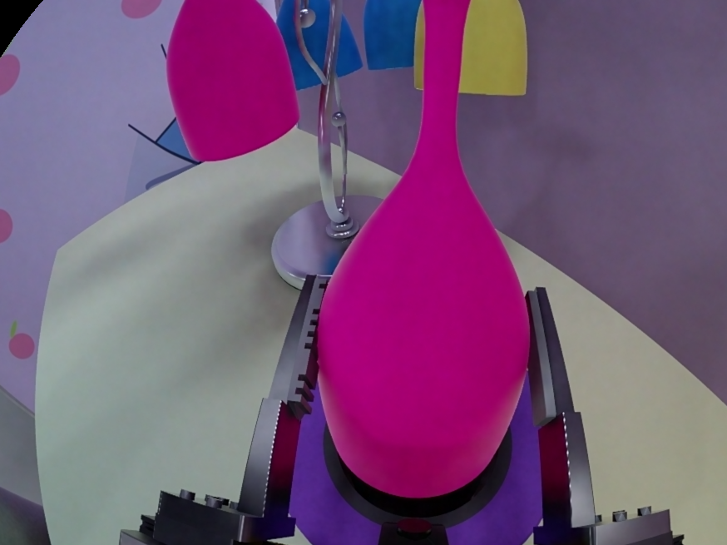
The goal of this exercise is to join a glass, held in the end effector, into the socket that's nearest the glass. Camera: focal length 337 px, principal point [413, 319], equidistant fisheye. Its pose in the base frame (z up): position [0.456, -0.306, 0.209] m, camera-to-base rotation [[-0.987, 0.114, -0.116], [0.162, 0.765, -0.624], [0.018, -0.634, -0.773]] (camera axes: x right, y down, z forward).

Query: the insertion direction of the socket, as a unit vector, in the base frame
[0.00, 0.00, -1.00]

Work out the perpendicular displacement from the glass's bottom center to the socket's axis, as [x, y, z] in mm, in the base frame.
[-0.5, 4.9, 0.0]

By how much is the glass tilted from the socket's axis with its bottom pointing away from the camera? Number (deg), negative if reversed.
-7.1

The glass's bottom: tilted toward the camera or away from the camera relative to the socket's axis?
Toward

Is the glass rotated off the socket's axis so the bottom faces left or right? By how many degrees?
Left, 0.3°

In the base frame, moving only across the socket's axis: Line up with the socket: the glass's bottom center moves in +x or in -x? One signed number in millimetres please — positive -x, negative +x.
0.5

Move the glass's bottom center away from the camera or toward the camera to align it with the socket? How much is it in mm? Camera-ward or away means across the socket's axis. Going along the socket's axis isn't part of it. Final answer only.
Toward, 4.6 mm

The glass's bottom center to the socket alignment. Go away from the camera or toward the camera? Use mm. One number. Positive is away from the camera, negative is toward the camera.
-4.6

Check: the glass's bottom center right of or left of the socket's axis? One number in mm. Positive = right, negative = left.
-1.7

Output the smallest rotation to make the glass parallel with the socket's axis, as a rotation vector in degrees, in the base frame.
[-7, 2, 0]

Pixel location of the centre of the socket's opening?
[418, 436]

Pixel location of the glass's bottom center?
[416, 416]

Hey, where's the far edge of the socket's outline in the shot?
[423, 367]

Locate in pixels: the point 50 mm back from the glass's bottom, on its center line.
[422, 346]

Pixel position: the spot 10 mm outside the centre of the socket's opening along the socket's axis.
[419, 430]

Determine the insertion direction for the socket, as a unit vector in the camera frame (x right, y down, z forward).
[-0.02, 0.63, 0.77]

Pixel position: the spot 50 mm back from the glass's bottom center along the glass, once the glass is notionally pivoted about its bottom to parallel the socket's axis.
[420, 359]

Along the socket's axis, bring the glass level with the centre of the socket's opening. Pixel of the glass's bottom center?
[415, 428]
